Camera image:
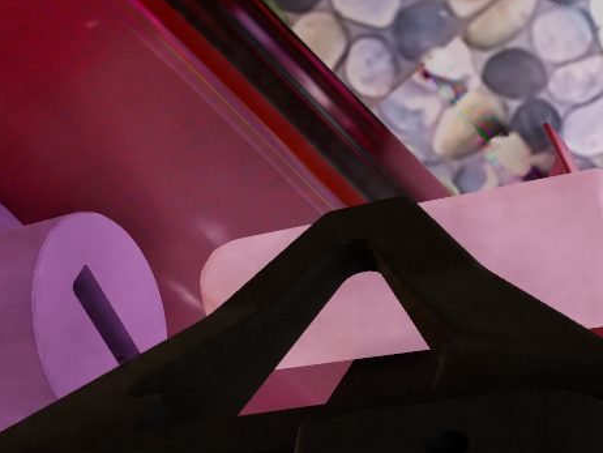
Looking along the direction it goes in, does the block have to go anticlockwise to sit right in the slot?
Yes
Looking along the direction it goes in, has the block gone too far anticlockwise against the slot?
No
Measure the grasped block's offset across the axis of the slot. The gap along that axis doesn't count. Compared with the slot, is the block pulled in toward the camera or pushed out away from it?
Pulled in
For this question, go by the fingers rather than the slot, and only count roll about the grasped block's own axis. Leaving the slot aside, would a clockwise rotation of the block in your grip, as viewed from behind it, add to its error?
Yes
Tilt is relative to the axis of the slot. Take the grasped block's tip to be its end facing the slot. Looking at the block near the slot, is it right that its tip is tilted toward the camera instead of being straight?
Yes
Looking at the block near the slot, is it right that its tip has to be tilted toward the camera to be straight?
No
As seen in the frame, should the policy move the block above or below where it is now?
Above
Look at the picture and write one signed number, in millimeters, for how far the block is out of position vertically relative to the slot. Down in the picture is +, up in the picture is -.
+1.7 mm
